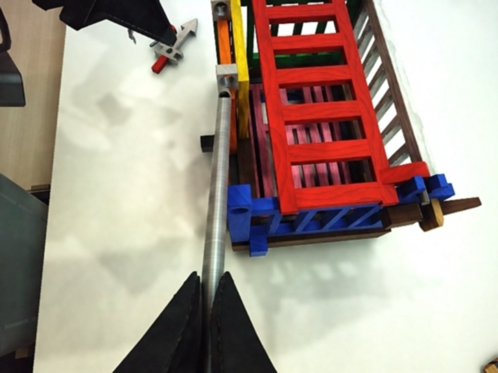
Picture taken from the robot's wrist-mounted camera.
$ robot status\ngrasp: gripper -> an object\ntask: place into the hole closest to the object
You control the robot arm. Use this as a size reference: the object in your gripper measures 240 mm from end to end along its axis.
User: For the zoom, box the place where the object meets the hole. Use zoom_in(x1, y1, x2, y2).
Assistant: zoom_in(160, 20, 290, 150)
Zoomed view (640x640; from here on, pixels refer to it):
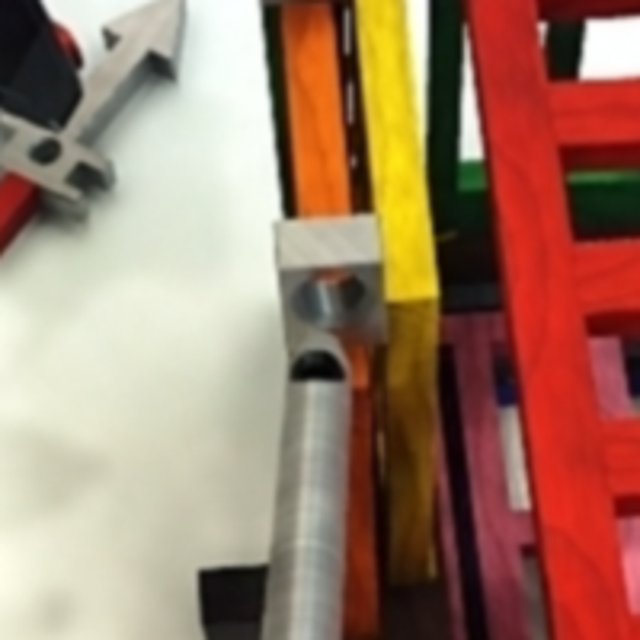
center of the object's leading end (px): (321, 346)
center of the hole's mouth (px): (333, 300)
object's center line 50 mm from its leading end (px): (302, 621)
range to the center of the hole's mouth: 21.7 cm
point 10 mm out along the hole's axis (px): (338, 362)
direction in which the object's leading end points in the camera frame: [-0.01, -0.76, 0.65]
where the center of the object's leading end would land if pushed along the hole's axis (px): (312, 240)

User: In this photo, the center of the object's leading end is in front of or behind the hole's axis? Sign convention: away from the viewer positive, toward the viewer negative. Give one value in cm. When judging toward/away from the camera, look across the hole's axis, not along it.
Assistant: -1.2

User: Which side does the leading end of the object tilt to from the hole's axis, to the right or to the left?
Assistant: right

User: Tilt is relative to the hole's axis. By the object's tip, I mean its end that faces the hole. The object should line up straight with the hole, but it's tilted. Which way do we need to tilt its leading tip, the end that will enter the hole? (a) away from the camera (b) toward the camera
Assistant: b

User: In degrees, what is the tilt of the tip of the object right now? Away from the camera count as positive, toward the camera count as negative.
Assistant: +20°
